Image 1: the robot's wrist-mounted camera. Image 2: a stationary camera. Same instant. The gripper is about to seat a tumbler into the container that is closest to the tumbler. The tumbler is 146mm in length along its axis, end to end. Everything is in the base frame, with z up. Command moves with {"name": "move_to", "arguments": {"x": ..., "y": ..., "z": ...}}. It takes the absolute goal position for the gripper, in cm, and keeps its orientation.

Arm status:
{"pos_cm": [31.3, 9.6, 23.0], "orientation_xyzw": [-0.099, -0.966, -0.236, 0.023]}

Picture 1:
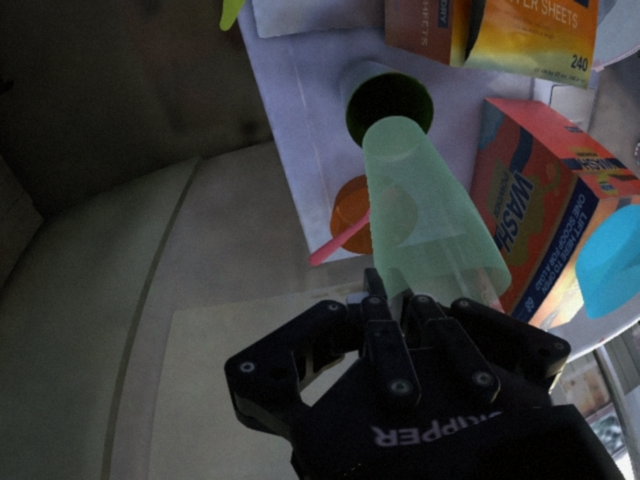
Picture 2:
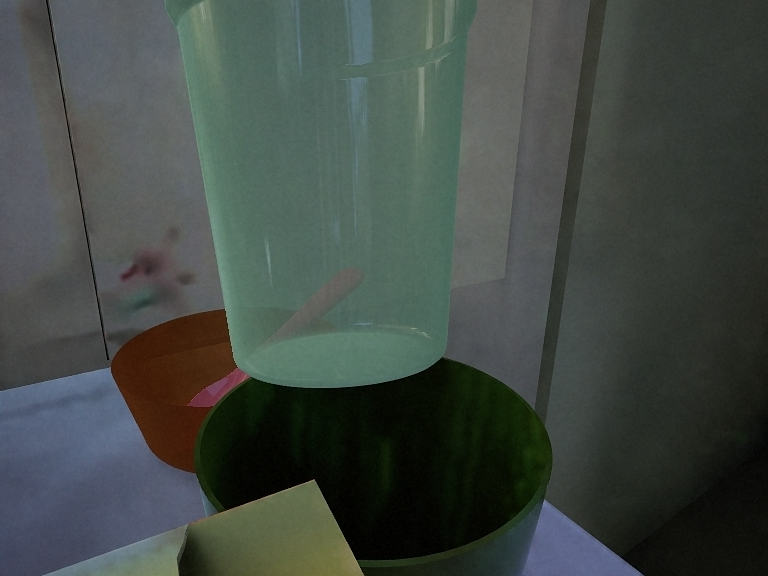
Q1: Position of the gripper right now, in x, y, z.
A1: [31.3, 9.6, 23.0]
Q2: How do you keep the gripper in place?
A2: {"name": "move_to", "arguments": {"x": 31.3, "y": 9.6, "z": 23.0}}
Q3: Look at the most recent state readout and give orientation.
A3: [-0.099, -0.966, -0.236, 0.023]
